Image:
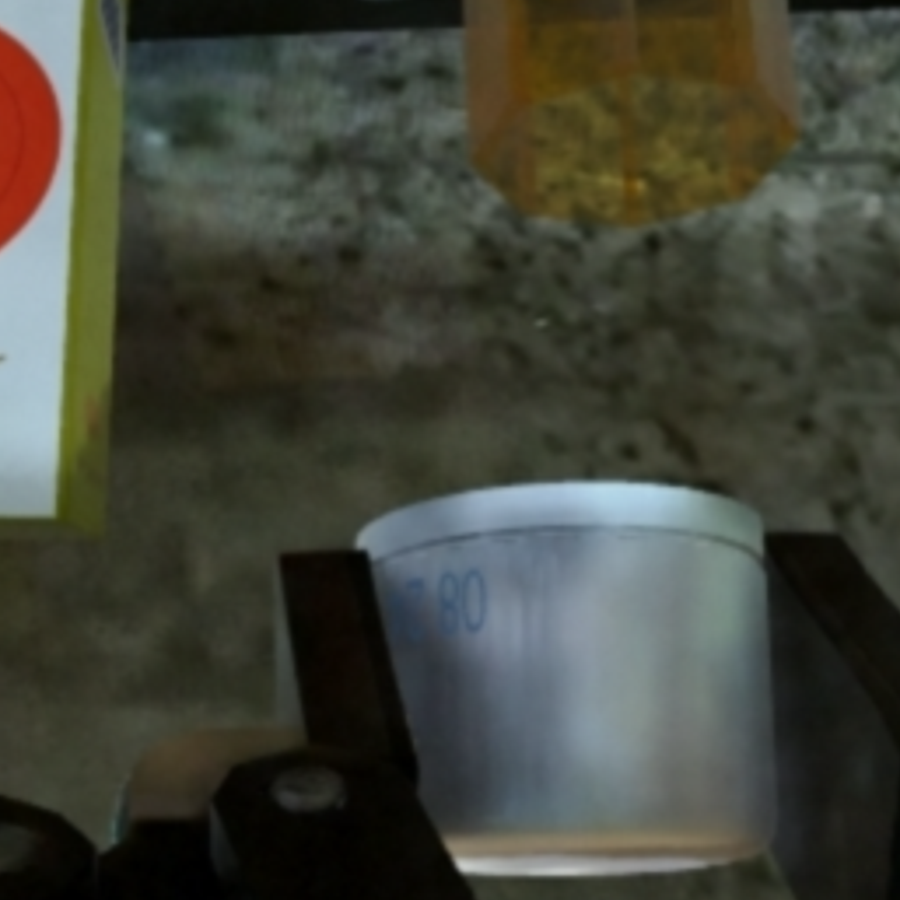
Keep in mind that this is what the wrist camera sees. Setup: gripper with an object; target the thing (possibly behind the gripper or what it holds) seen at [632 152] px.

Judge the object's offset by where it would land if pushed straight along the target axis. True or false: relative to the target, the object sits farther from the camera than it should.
True

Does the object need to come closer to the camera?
Yes.

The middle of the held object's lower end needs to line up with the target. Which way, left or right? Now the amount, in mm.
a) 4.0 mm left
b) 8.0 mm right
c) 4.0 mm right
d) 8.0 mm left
b
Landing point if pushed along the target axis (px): (534, 197)
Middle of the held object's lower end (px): (555, 537)

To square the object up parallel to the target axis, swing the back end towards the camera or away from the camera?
Towards
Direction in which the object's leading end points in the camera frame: [0.01, -0.95, 0.30]
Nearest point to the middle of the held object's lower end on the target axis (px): (661, 504)
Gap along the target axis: 30.1 mm
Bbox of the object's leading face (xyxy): [355, 482, 760, 583]
